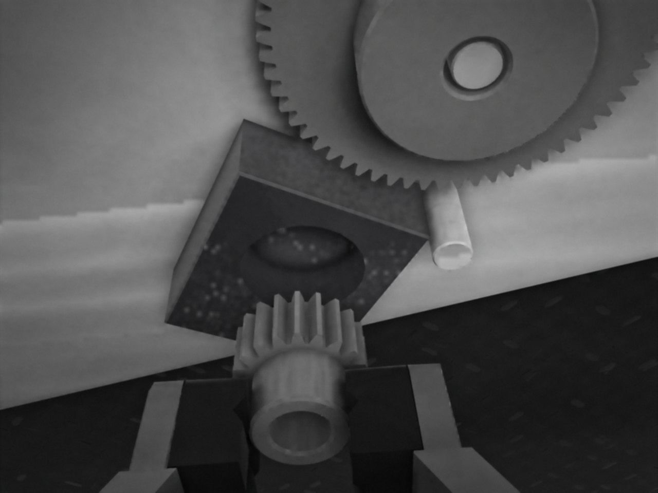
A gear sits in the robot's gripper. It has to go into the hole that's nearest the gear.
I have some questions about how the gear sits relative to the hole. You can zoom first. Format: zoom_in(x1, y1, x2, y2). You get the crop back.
zoom_in(110, 143, 460, 493)
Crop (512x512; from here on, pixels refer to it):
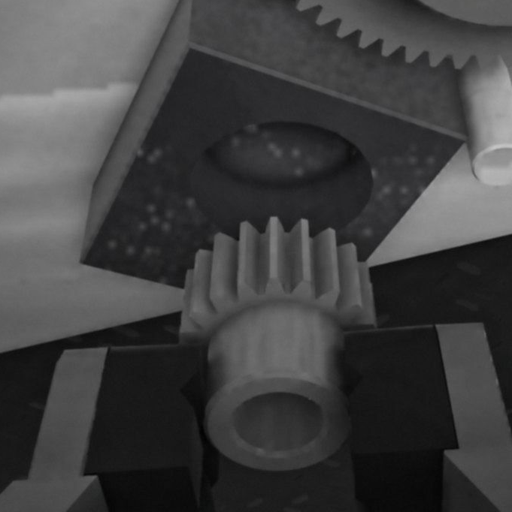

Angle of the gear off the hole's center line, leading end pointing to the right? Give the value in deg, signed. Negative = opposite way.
0.2

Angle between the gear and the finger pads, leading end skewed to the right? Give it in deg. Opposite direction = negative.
0.0

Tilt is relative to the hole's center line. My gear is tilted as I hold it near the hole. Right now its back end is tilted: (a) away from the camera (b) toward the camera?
b

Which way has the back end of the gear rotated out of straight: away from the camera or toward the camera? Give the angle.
Toward the camera, 11.1°

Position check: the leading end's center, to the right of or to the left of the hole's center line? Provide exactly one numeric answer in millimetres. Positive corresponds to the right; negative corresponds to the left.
-0.6

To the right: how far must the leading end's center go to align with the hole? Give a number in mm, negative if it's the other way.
0.6

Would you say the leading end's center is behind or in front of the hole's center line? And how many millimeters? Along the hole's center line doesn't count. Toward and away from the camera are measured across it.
Behind, 0.1 mm
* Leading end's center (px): (278, 289)
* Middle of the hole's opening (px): (282, 186)
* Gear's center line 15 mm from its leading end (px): (278, 384)
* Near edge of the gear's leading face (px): (277, 216)
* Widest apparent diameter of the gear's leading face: 187 px
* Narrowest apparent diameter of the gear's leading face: 138 px
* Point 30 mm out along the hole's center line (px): (284, 386)
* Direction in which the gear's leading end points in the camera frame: [-0.04, -0.57, 0.82]
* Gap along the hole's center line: 16.7 mm
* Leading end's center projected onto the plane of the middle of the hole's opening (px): (278, 187)
